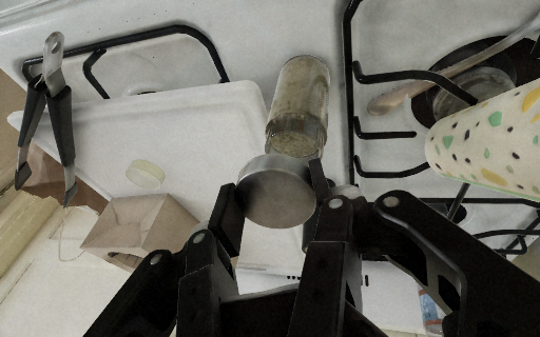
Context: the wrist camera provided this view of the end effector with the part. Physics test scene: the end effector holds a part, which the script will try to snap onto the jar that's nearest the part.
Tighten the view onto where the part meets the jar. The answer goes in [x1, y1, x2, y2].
[190, 90, 350, 250]
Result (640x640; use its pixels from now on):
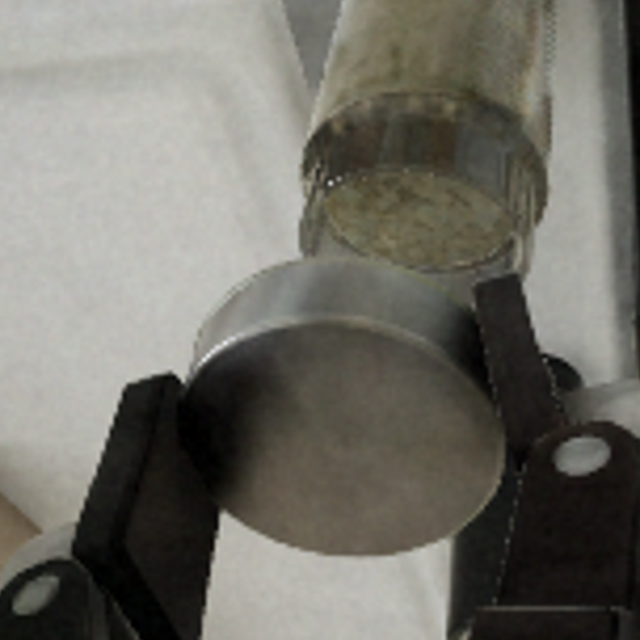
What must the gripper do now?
Tilt the part's tail end 14° away from the camera, pivoting on its leading end. Move the part 6 mm right and 3 mm away from the camera. Then guide it straight on.
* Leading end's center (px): (348, 384)
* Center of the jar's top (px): (413, 252)
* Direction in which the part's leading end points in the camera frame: [0.14, -0.60, 0.79]
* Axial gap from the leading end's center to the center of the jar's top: 30 mm
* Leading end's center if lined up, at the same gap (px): (390, 403)
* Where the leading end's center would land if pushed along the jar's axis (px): (375, 233)
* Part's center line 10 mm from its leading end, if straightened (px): (337, 443)
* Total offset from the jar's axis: 7 mm
